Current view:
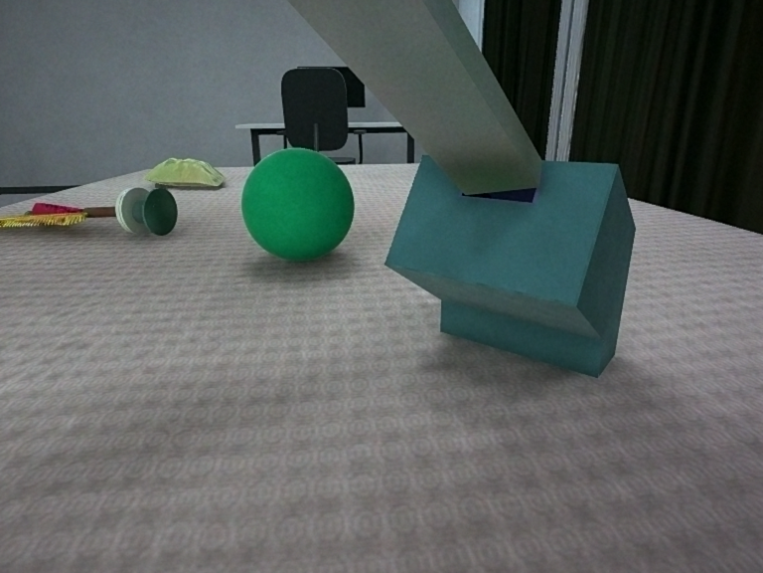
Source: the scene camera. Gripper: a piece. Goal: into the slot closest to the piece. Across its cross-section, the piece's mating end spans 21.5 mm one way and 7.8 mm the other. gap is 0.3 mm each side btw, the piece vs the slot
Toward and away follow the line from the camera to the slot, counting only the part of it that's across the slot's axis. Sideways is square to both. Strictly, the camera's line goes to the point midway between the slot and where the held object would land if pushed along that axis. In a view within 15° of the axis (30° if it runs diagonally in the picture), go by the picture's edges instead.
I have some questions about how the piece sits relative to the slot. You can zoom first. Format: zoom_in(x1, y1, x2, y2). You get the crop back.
zoom_in(360, 0, 640, 280)
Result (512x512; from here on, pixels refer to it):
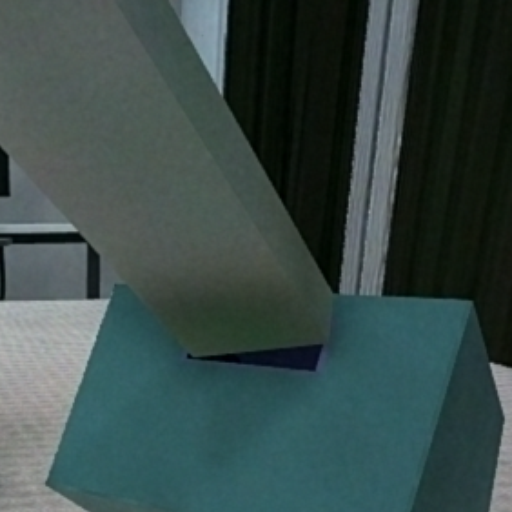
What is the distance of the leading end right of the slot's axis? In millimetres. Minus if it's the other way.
1.8
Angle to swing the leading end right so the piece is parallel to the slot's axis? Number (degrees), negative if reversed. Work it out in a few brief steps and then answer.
Leading end at [261, 327]
50 mm back along its center line: [106, 115]
If it were straight, that would be at [110, 112]
The difference has a component of 5.2 px left
At about 9.77 px/mm, that's 5.2 / 9.77 = 0.5 mm
Its back end leans asin(0.5 / 50) = 1° that way, so its leading end points right
Answer: -1
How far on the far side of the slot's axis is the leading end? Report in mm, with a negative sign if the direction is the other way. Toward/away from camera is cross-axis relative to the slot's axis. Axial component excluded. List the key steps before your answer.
Leading end at [261, 327], slot at [255, 340]
Gap along the axis ≈ 4.5 mm
Pushed straight in, it lands at [270, 340]
Its miss has a component of 9.0 px towards the camera
Scale that way ≈ 5.26 px/mm
Offset = 9.0 / 5.26 = 1.7 mm
Answer: -1.7
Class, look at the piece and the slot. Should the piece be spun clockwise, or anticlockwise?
clockwise
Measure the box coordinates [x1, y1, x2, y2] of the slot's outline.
[186, 311, 331, 371]
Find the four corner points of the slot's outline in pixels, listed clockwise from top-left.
[201, 311], [331, 320], [315, 371], [186, 358]
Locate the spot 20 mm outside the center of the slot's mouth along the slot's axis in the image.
[208, 275]
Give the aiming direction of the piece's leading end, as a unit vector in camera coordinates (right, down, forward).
[0.53, 0.28, 0.80]
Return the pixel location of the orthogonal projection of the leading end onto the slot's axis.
[246, 327]
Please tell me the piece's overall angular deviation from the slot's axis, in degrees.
1
